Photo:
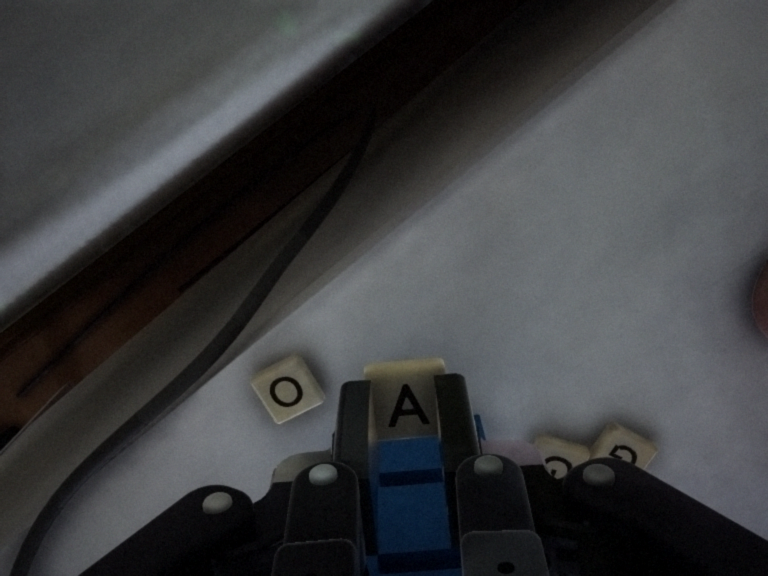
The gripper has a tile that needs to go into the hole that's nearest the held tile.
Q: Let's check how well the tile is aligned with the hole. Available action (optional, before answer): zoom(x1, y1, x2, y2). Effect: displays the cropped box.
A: zoom(210, 196, 590, 576)
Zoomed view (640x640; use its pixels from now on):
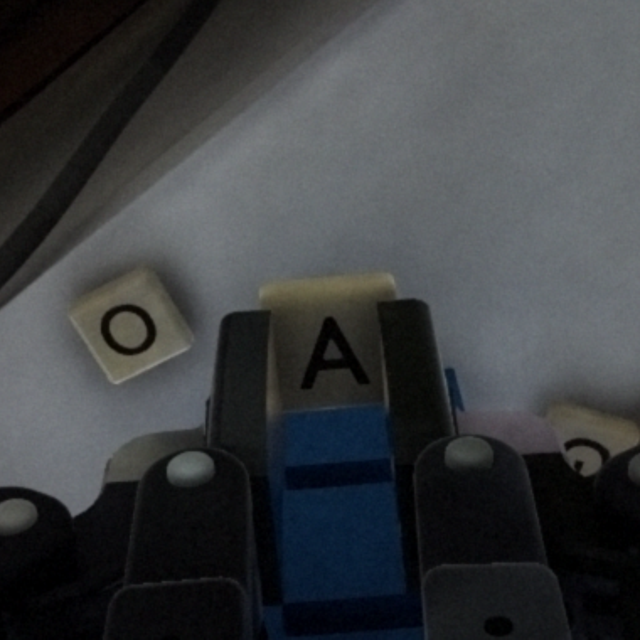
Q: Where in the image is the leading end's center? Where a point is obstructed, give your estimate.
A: [337, 403]
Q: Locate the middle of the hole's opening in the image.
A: [355, 614]
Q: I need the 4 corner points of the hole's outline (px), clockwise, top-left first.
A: [282, 603], [427, 592], [432, 626], [281, 637]
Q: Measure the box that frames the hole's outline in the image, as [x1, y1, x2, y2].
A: [281, 592, 432, 637]
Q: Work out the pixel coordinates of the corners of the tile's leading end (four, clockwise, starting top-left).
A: [271, 401], [401, 390], [404, 405], [271, 417]
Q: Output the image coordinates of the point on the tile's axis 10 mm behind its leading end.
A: [331, 341]
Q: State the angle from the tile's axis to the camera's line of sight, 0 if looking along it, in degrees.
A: 60
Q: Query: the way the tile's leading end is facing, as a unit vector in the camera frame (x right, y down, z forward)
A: [0.09, 0.95, 0.31]
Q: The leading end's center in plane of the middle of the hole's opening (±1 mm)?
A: No
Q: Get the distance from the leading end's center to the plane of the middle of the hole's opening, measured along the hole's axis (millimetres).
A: 33.6
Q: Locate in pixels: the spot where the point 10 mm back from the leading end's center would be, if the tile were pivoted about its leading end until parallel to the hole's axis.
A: [331, 341]
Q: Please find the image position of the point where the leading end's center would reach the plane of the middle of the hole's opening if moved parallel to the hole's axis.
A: [355, 597]
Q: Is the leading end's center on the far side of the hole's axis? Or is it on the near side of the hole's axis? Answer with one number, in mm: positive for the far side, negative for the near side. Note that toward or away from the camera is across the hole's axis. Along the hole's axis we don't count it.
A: 3.9
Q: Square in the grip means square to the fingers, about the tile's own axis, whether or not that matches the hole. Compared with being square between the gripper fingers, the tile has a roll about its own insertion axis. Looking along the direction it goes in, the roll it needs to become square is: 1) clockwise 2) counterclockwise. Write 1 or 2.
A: 1
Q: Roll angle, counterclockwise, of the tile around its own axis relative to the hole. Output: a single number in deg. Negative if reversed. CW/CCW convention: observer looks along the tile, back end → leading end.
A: 1
